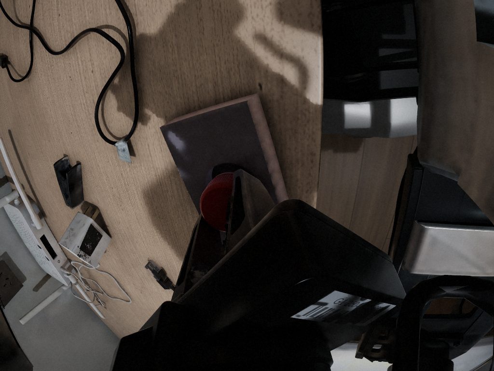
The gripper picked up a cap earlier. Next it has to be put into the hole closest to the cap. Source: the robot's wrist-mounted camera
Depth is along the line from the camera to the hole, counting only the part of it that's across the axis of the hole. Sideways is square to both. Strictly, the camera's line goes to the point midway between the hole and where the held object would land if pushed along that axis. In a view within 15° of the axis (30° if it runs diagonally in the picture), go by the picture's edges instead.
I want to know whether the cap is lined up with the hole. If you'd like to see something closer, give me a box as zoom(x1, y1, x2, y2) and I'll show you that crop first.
zoom(180, 140, 290, 250)
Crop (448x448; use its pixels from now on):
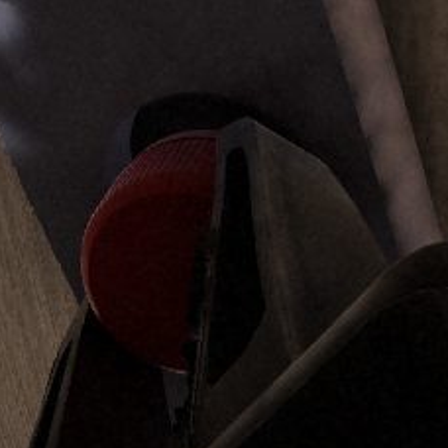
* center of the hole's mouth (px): (215, 204)
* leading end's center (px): (213, 230)
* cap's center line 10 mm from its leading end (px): (196, 261)
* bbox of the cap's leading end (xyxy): [111, 129, 320, 323]
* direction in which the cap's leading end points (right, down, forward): [0.18, -0.38, 0.91]
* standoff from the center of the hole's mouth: 5.0 mm
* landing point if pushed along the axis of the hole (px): (225, 212)
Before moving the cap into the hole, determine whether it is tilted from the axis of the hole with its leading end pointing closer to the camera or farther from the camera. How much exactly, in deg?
12 degrees farther
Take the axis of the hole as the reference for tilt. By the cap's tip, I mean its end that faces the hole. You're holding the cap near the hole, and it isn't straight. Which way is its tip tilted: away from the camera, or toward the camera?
away
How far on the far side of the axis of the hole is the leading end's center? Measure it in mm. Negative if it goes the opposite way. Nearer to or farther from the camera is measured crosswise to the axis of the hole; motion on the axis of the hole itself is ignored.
0.3
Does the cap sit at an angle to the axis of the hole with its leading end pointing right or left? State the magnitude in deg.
1 degree left
